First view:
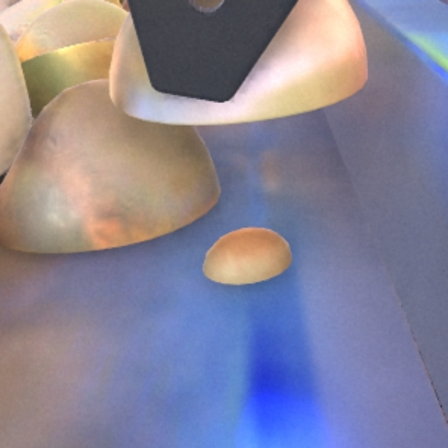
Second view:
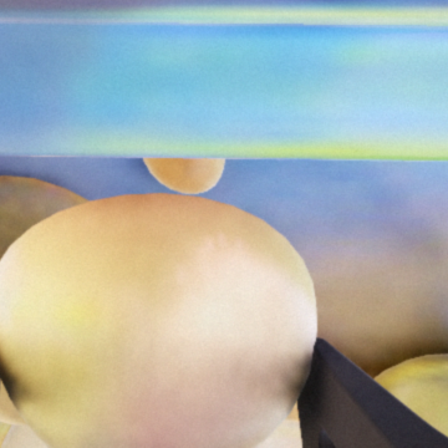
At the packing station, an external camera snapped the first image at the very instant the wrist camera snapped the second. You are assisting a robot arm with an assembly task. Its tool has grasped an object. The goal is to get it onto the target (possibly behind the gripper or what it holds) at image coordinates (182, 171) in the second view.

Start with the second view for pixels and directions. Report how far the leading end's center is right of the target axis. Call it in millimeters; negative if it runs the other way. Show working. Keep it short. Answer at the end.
Leading end at (154, 313), target at (182, 171)
Gap along the axis ≈ 35.6 mm
Pushed straight on, it lands at (157, 183)
Its miss has a component of 24.6 px left
Scale that way ≈ 4.64 px/mm
Offset = 24.6 / 4.64 = 5.3 mm
So: -5.3
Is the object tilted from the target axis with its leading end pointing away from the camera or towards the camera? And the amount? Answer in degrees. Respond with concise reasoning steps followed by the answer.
If it were straight, the object would be seen about 50° from end-on
It's seen about 52° from end-on
Its tail end leans 52 - 50 = 2° away from the camera, so its leading end points towards the camera
So: towards, 2 deg
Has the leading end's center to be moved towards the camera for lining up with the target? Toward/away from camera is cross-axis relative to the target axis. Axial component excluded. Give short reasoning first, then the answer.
The second view: leading end at (154, 313), target at (182, 171)
The first view: leading end at (232, 83), target at (248, 233)
Let g be the gap along the axis, d the offset away from the second view's camera, and s the offset to the right in the second view
s ≈ -5.3 mm
In the second view it looks 24.4 mm out along the axis: 0.61 g + 0.79 d + 0.02 s = 24.4
In the first view it looks 33.5 mm out along the axis: 0.87 g - 0.01 d - 0.49 s = 33.5
Solving: g = 35.6 mm, d = 3.6 mm
So: yes
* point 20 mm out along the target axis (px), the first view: (248, 157)
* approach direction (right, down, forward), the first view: [0.09, 0.84, 0.54]
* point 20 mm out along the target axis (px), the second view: (183, 236)
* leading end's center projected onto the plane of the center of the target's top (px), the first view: (233, 223)
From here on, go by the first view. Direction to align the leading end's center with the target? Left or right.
right
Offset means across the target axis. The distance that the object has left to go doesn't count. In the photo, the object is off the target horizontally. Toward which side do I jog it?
The right side
